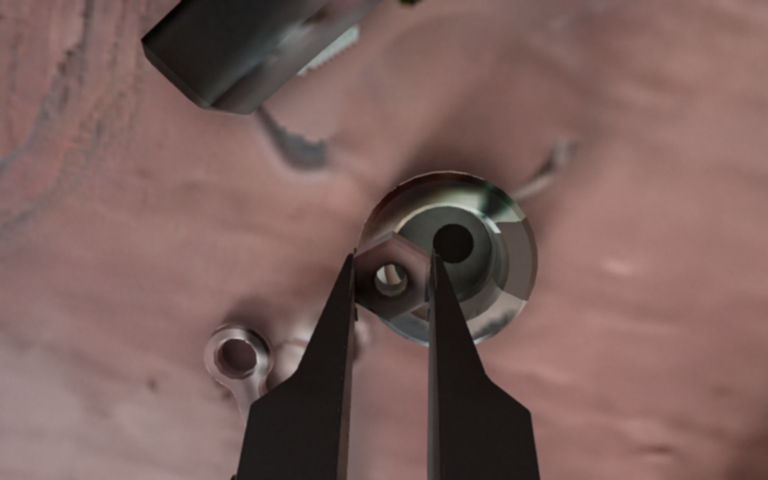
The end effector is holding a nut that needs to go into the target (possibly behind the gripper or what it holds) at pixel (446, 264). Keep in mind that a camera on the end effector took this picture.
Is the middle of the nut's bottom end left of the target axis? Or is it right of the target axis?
left
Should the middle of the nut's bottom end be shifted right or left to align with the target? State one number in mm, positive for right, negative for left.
11.0
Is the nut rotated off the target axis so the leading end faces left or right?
left
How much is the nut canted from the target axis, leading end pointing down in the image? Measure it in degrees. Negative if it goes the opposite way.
0.5
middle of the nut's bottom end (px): (391, 269)
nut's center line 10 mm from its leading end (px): (391, 281)
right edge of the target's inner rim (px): (508, 265)
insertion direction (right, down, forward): [0.10, -0.17, 0.98]
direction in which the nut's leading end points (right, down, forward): [0.02, -0.16, 0.99]
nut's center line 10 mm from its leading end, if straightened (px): (386, 282)
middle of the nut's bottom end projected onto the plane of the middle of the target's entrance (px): (393, 263)
